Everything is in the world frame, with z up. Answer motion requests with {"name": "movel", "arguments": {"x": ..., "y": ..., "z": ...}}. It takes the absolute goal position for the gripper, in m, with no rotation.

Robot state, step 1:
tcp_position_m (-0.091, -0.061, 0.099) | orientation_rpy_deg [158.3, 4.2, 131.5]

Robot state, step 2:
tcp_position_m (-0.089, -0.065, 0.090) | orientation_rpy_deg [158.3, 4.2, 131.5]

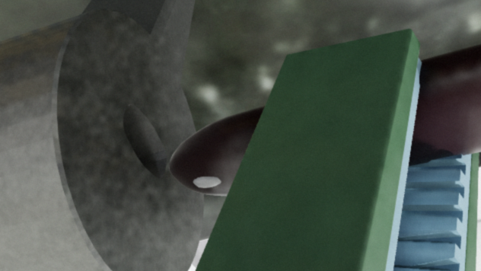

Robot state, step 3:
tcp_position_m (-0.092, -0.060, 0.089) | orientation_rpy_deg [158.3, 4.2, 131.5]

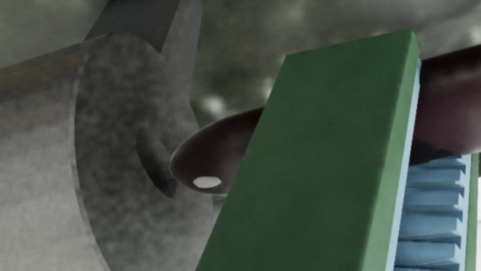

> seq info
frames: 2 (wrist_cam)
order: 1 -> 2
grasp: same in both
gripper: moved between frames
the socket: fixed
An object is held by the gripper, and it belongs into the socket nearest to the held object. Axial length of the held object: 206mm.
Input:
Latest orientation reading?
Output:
[158.3, 4.2, 131.5]
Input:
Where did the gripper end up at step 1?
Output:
(-0.091, -0.061, 0.099)
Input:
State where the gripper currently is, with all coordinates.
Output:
(-0.092, -0.060, 0.089)
